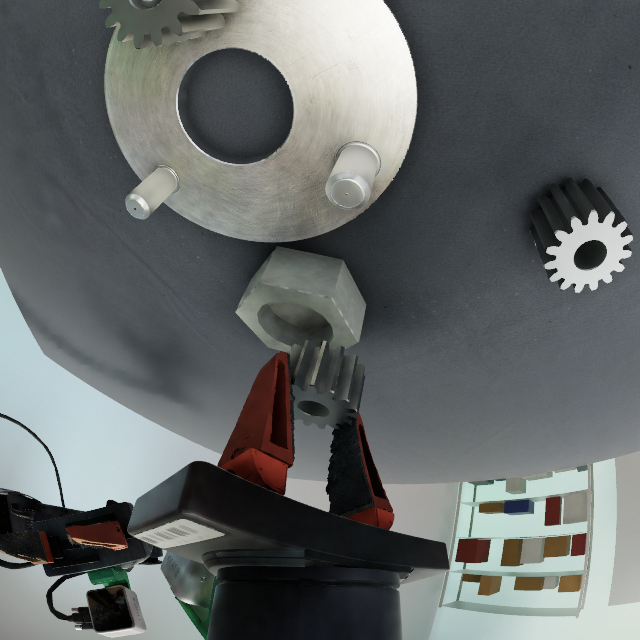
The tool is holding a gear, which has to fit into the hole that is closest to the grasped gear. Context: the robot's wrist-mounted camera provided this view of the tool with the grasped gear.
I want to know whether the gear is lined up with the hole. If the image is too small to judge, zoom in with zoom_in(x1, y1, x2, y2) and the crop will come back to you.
zoom_in(230, 240, 460, 470)
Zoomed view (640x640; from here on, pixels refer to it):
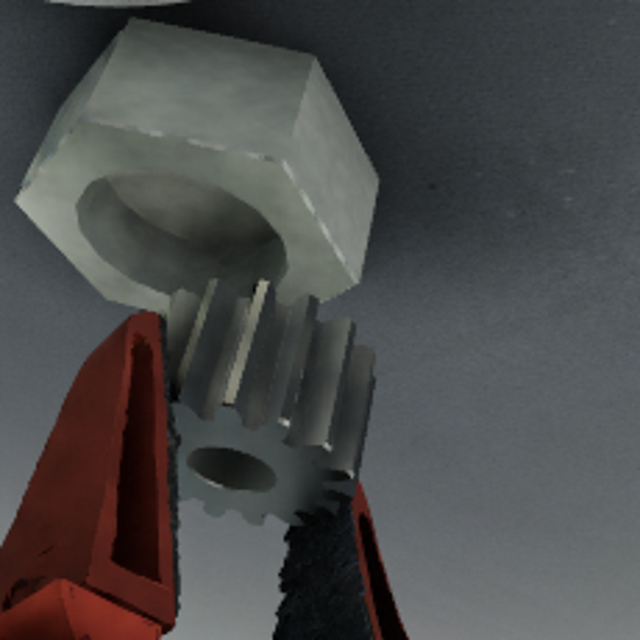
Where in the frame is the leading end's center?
(264, 352)
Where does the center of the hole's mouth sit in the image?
(180, 242)
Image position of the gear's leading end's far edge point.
(241, 407)
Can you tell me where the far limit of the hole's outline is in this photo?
(169, 295)
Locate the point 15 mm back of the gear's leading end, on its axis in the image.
(245, 420)
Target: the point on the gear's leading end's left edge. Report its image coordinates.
(154, 317)
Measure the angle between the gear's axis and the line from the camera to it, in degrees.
55 deg
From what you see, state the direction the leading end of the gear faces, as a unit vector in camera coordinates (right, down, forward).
[0.23, -0.70, 0.67]
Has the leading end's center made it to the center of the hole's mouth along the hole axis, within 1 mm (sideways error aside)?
No
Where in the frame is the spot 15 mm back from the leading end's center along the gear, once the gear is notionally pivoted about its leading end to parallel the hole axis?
(244, 425)
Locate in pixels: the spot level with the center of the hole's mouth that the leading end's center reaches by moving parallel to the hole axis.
(285, 272)
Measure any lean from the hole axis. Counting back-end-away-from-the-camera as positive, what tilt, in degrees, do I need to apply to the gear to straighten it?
7 degrees
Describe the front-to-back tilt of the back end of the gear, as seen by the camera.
Leaning toward the camera
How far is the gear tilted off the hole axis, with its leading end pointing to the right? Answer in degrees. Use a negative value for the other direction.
1
